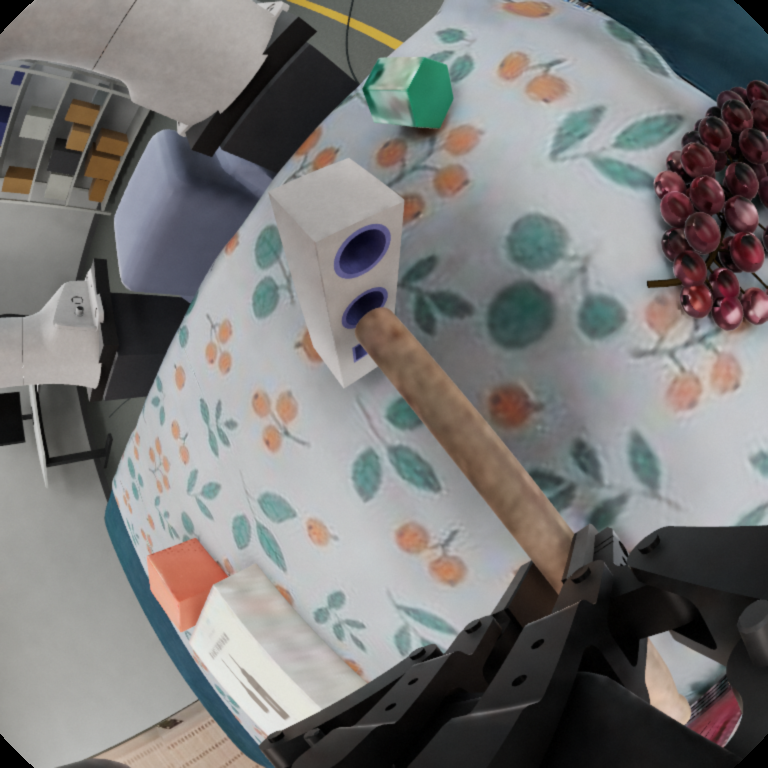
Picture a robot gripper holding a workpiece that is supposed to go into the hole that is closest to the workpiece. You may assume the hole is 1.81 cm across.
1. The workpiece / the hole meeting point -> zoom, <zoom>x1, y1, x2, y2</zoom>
<zoom>300, 300, 480, 480</zoom>
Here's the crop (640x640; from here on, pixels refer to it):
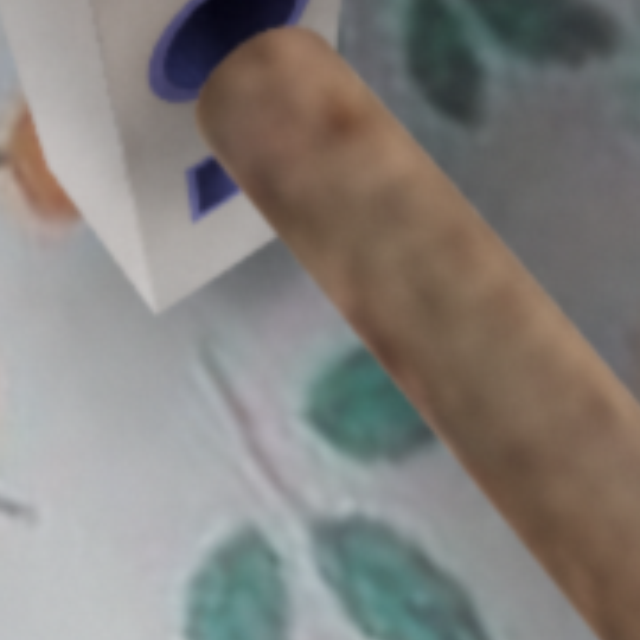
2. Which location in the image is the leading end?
x=241, y=64
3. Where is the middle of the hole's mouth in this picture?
x=231, y=30
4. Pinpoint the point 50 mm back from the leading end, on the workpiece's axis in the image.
x=541, y=424
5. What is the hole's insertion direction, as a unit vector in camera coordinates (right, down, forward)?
[-0.59, -0.75, 0.29]
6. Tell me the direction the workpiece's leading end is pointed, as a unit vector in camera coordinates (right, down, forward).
[-0.59, -0.75, 0.29]
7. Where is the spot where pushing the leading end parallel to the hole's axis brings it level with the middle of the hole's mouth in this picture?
x=216, y=34
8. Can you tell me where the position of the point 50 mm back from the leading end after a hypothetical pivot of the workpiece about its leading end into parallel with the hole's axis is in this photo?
x=542, y=423
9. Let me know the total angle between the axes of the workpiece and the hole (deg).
0 degrees
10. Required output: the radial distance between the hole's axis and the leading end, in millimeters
2.3 mm
